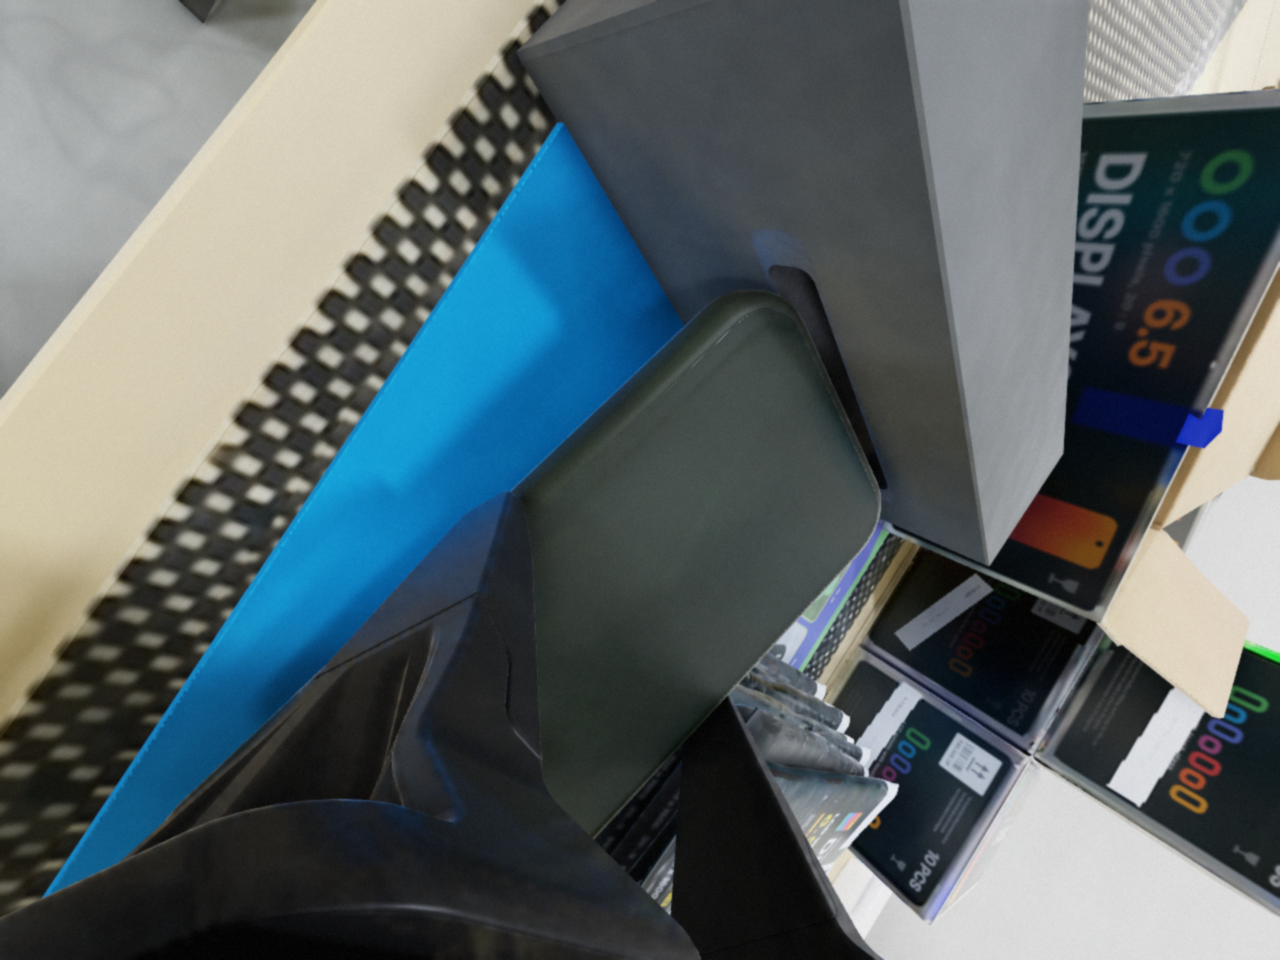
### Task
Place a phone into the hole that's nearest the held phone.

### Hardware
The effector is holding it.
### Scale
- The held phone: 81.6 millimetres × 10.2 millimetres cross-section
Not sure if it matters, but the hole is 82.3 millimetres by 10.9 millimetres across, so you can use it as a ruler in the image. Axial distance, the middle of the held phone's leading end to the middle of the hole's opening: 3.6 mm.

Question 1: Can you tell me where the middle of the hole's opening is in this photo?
(838, 398)

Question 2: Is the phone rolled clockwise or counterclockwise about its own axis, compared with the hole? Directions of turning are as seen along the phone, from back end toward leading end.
counterclockwise

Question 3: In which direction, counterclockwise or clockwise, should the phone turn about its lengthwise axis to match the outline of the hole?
clockwise

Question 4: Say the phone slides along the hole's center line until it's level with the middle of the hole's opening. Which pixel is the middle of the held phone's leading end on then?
(842, 394)

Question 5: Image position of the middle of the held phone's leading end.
(834, 406)

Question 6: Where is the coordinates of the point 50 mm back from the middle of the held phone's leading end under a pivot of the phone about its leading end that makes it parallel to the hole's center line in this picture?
(708, 575)

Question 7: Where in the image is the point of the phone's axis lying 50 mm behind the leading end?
(686, 556)

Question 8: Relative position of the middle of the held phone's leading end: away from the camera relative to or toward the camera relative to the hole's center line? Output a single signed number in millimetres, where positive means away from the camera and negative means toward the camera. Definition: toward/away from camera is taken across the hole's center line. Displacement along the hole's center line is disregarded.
-3.0

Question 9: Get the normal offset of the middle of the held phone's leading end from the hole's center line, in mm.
3.0 mm
